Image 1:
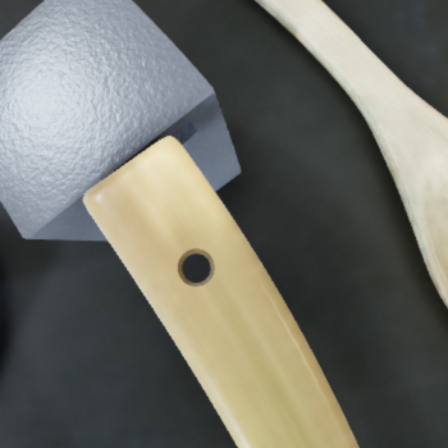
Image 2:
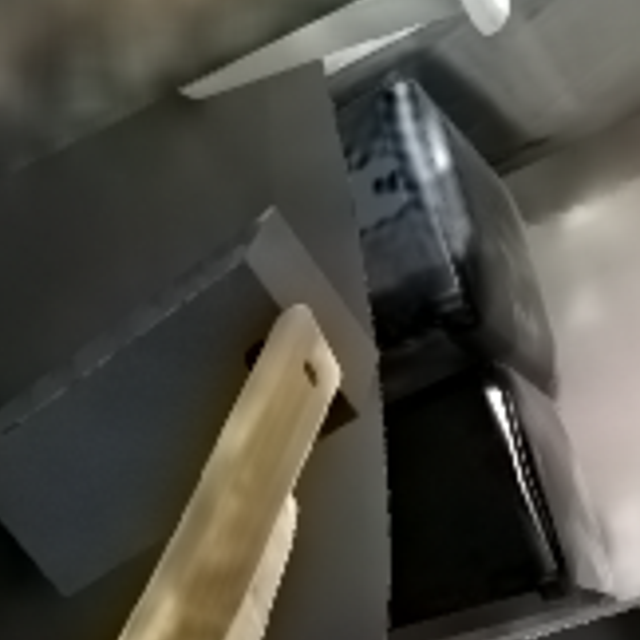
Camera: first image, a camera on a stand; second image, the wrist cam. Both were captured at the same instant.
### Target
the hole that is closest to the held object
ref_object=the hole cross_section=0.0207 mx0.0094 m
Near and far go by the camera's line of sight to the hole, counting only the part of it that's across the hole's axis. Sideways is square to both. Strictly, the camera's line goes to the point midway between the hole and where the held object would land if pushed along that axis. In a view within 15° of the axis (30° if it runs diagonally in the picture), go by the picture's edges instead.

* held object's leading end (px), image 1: [126, 165]
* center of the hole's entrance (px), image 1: [153, 158]
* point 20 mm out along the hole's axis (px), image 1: [216, 248]
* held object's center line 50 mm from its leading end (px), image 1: [289, 426]
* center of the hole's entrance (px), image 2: [283, 380]
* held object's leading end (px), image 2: [311, 344]
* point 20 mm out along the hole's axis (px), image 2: [267, 418]
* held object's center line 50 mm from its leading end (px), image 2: [267, 442]
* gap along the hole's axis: 1.1 mm
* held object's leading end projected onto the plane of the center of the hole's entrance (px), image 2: [312, 342]
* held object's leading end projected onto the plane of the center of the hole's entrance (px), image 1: [122, 160]
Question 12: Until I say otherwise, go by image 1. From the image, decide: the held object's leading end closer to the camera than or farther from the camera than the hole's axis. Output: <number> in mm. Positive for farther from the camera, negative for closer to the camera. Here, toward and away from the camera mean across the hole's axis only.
-9.6
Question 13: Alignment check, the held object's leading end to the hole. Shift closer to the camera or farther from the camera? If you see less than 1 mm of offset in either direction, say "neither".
farther
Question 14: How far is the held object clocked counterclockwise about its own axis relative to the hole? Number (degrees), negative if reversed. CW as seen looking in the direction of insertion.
-8.7
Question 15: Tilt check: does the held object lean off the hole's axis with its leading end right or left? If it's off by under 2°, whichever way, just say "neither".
neither
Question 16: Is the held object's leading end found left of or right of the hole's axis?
left
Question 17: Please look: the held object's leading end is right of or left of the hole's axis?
left
